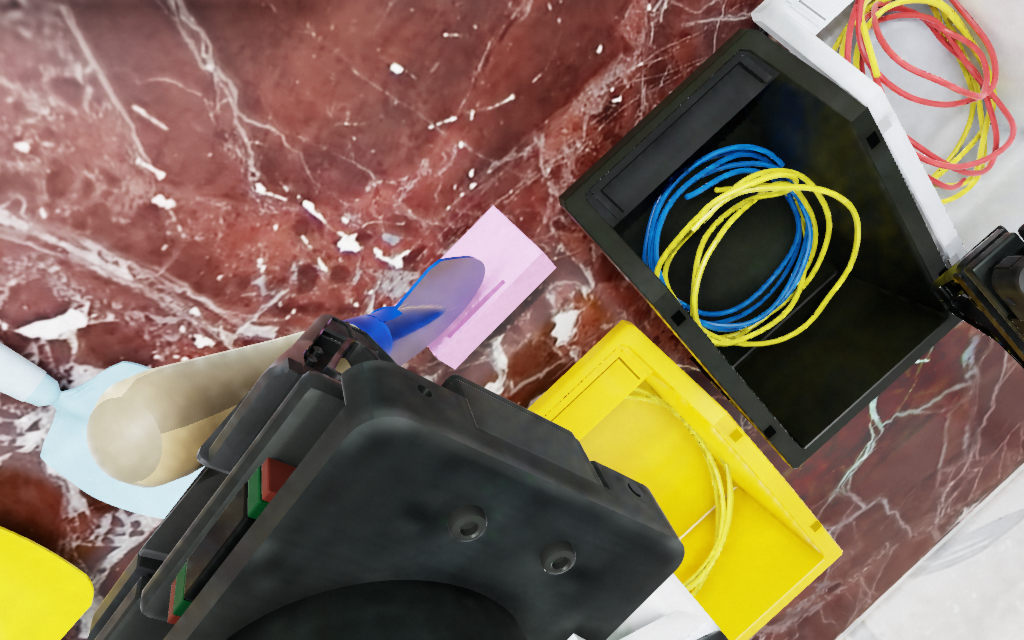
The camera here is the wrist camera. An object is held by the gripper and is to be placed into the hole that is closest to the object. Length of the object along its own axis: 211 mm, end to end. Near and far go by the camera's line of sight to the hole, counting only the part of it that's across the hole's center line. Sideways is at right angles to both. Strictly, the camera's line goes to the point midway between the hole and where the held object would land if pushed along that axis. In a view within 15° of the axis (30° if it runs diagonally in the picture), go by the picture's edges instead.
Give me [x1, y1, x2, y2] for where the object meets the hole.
[280, 50, 670, 440]
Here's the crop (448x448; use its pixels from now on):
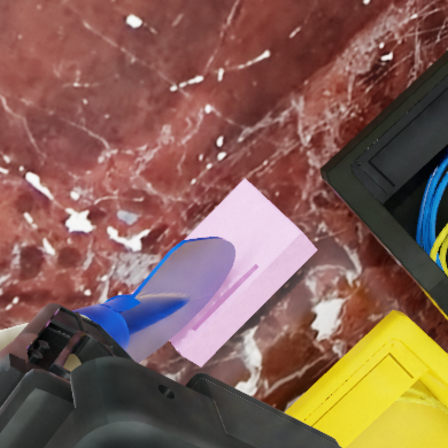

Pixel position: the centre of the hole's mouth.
[224, 297]

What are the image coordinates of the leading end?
[214, 293]

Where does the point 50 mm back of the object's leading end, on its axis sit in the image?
[166, 307]

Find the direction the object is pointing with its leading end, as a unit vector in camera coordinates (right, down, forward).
[0.25, -0.11, 0.96]

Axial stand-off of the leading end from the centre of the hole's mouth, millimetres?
9.9 mm

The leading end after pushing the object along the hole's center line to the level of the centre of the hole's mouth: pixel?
[224, 301]

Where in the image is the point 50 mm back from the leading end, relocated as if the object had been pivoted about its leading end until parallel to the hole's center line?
[150, 242]

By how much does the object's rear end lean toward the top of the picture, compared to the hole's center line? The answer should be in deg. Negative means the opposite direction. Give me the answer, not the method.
-15

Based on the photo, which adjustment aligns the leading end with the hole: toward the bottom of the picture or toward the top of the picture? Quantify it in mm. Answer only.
up, 1.4 mm

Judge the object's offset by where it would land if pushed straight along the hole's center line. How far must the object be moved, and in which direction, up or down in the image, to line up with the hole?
1.4 mm up

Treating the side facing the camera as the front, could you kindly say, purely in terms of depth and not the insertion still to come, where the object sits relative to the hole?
In front of it

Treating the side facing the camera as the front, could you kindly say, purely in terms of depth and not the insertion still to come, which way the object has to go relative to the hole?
Toward the back

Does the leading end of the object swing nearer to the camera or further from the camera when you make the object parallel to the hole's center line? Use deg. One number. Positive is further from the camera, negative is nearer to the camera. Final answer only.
-22

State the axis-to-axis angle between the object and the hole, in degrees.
26°

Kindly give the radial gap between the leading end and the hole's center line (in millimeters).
1.9 mm
